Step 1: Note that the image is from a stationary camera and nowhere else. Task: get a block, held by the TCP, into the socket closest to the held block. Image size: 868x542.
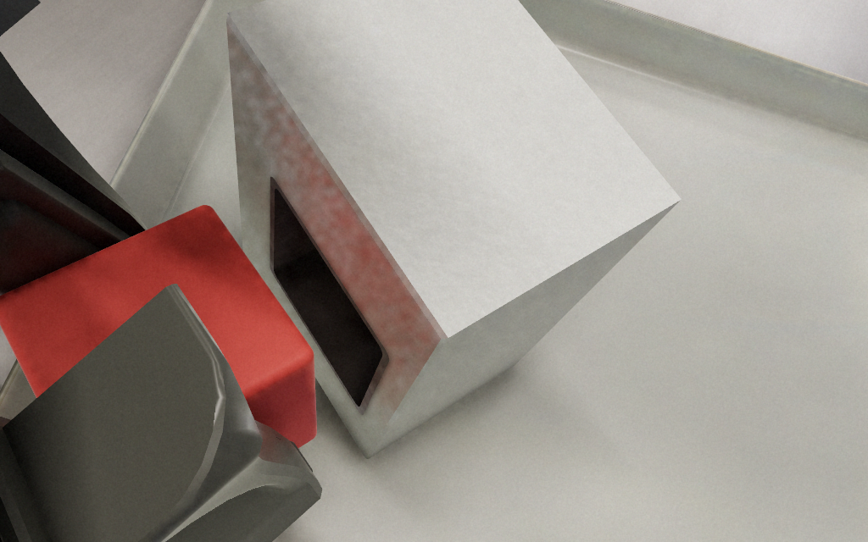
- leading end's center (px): (268, 325)
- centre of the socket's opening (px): (320, 306)
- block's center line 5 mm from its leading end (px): (244, 338)
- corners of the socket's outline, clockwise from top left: (274, 184), (383, 352), (358, 408), (273, 272)
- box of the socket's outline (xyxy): [273, 184, 383, 408]
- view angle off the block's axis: 79 deg
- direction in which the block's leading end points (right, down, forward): [0.80, -0.45, 0.40]
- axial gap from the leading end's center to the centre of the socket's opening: 11.3 mm
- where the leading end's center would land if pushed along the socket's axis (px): (320, 297)
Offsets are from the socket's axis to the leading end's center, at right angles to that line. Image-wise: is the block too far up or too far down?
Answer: Too far up
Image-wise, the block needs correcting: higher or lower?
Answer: Lower
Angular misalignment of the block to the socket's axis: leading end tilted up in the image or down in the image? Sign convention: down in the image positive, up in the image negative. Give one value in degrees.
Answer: -1
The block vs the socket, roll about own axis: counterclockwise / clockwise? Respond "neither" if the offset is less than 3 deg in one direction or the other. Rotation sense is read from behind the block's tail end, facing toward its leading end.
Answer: counterclockwise
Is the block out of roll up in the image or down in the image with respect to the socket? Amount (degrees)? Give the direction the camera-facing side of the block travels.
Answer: up, 9 deg
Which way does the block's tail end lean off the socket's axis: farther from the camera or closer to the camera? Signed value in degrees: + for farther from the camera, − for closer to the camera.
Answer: -1
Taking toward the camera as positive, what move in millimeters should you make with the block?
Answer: -3.7 mm
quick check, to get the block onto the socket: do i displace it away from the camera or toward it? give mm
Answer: away from the camera, 3.7 mm
